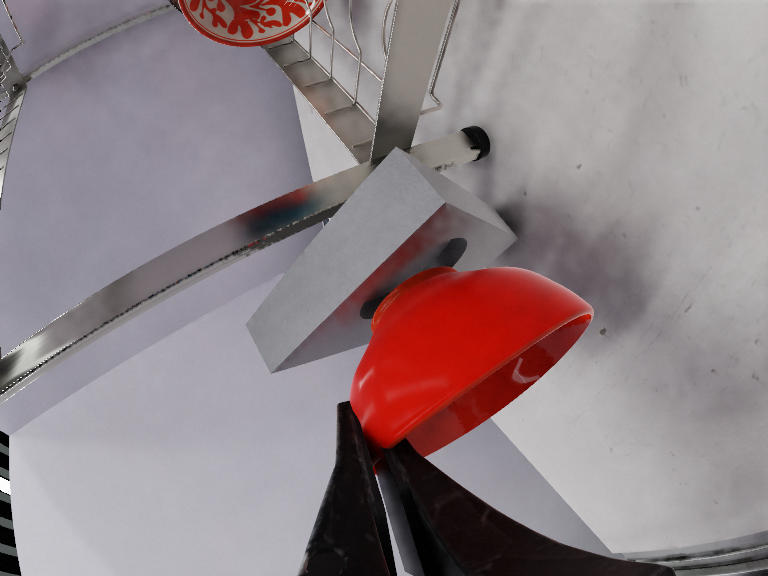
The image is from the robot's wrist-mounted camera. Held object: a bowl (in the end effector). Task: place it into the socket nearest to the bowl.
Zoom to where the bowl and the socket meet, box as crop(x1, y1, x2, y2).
crop(270, 210, 540, 480)
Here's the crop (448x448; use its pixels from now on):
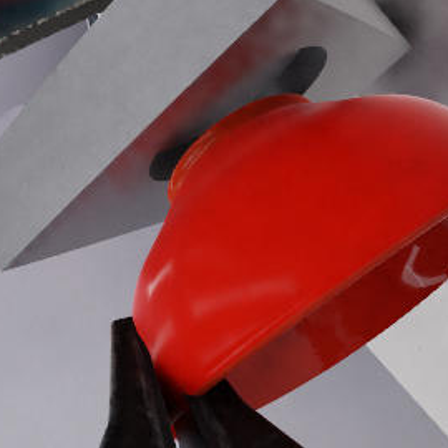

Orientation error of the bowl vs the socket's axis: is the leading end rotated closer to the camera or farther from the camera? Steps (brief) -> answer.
If it were straight, the bowl would be seen about 79° from end-on
It's seen about 63° from end-on
Its rear end leans 79 - 63 = 16° closer to the camera, so its leading end points farther from the camera
=> Farther

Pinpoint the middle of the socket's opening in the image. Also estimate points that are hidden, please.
(241, 117)

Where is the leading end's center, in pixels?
(243, 156)

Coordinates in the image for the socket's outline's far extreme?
(253, 137)

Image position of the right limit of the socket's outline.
(327, 55)

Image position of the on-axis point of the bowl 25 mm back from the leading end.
(292, 223)

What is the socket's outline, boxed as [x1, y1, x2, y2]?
[149, 46, 326, 180]

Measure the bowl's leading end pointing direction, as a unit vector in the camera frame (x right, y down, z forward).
[-0.48, -0.70, 0.53]

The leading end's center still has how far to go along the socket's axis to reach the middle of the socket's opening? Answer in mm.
9.4 mm

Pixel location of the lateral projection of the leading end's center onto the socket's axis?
(259, 143)

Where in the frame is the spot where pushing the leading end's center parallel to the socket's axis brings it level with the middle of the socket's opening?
(224, 130)

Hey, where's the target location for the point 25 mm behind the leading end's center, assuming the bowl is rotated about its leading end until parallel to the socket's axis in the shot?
(293, 228)
